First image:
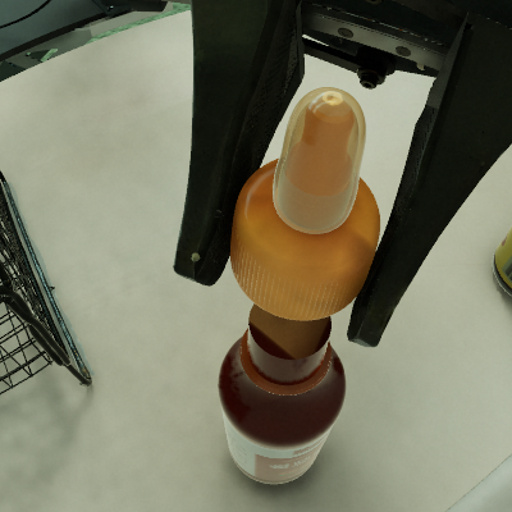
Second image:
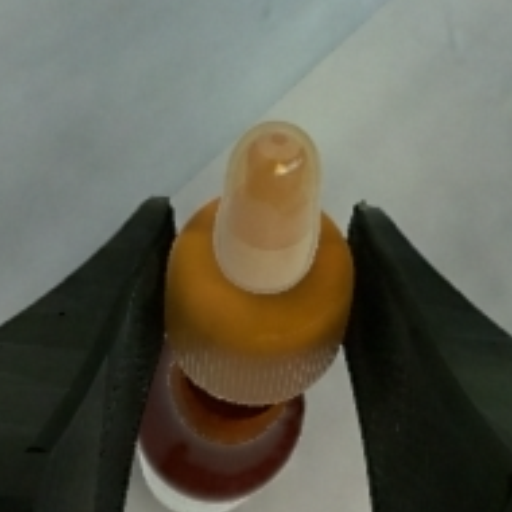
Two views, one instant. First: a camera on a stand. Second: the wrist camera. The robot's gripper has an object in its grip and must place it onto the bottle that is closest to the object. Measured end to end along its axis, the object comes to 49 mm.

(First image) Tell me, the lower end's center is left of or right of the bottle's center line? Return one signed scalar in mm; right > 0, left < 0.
0.0
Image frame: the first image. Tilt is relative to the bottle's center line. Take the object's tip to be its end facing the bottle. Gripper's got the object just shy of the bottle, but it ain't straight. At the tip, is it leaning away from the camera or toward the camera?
Away
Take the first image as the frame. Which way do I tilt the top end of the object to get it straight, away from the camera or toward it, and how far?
Away from the camera, 9 degrees
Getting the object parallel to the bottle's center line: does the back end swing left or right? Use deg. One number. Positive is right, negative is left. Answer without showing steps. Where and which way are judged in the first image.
-2
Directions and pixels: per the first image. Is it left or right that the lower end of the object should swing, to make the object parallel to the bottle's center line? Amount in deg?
2° right
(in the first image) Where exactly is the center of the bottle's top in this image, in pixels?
(290, 321)
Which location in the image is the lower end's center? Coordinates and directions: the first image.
(299, 256)
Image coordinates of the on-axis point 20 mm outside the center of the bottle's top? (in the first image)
(295, 284)
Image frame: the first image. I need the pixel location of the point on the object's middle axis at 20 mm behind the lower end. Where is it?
(310, 210)
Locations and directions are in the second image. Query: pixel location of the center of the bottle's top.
(238, 359)
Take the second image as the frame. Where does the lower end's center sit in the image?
(255, 312)
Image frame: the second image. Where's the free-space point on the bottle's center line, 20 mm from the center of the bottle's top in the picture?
(247, 332)
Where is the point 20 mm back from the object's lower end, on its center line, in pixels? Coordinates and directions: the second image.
(261, 252)
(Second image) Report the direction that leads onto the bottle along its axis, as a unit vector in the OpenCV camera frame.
[-0.14, 0.59, 0.79]
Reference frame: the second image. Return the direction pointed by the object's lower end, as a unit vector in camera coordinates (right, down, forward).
[-0.07, 0.71, 0.70]
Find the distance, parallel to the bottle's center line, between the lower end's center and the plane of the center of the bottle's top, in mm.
32.5 mm
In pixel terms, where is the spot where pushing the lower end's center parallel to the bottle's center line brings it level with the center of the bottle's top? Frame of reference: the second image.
(238, 358)
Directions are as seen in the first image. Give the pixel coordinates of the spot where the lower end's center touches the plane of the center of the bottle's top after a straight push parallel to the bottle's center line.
(290, 321)
